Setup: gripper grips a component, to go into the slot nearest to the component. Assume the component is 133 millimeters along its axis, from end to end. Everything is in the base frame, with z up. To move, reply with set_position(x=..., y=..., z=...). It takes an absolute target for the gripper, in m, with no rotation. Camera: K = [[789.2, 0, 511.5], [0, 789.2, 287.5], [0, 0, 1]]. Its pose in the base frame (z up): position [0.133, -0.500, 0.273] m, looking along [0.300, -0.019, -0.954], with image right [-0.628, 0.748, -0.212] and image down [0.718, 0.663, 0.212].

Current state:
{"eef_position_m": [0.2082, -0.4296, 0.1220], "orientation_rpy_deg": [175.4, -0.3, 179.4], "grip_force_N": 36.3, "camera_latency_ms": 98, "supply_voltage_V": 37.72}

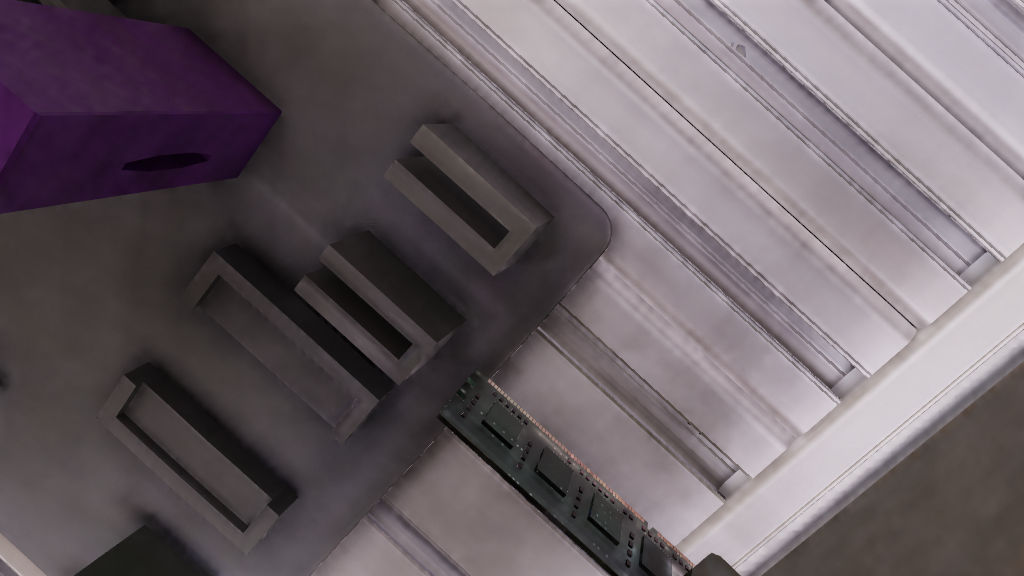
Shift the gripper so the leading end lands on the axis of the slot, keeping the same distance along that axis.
set_position(x=0.2136, y=-0.4296, z=0.1212)
